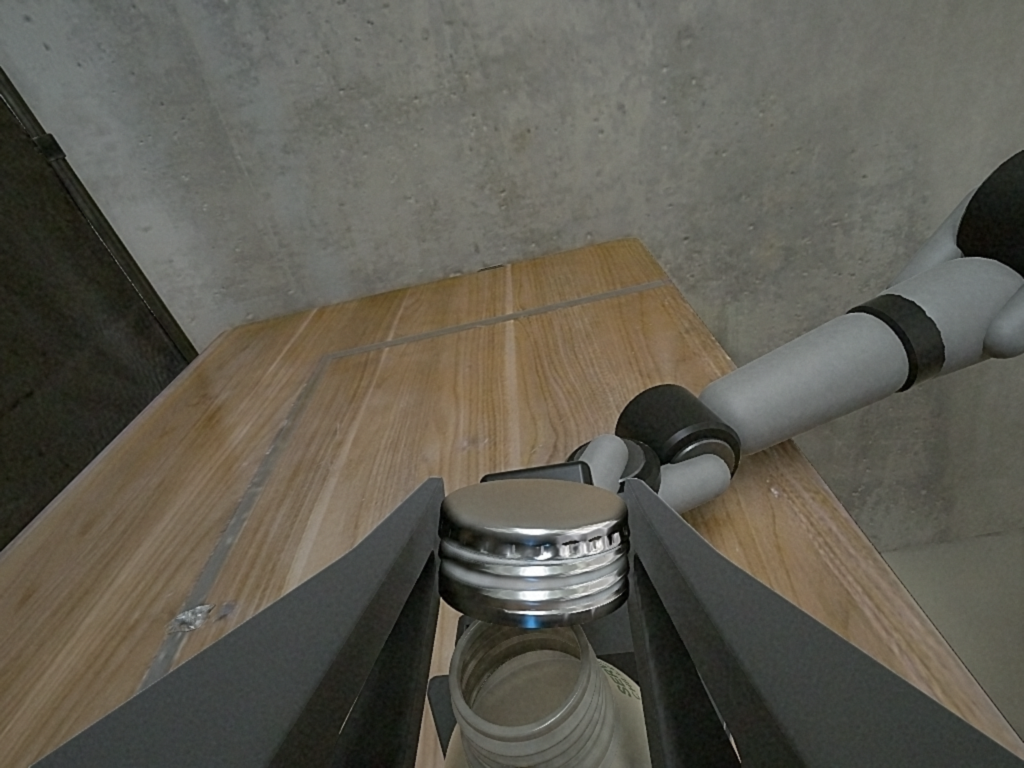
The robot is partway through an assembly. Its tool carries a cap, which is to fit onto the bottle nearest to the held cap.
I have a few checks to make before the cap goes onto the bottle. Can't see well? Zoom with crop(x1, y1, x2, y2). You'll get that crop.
crop(280, 328, 720, 768)
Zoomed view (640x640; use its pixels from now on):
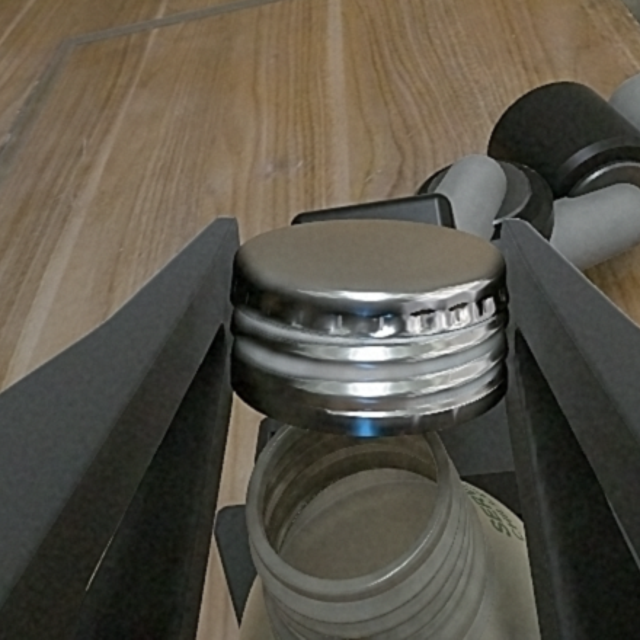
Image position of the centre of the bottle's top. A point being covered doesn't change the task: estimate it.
(345, 482)
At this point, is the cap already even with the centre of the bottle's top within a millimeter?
no
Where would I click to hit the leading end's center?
(368, 368)
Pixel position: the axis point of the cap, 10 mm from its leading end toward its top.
(368, 297)
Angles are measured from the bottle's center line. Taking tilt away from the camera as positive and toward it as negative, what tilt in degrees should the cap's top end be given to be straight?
-24°
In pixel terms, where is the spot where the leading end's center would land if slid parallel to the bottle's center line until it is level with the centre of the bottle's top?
(401, 478)
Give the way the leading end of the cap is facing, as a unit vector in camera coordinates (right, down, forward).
[0.00, 1.00, 0.06]
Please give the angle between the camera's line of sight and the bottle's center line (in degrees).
35
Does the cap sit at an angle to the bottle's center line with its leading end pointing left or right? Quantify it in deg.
18 degrees left
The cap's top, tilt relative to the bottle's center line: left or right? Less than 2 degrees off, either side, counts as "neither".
right
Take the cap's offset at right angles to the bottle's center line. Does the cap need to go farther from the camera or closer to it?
Farther from the camera, by 3.0 mm.
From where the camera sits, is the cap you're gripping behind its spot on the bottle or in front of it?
In front
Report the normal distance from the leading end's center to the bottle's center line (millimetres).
8.9
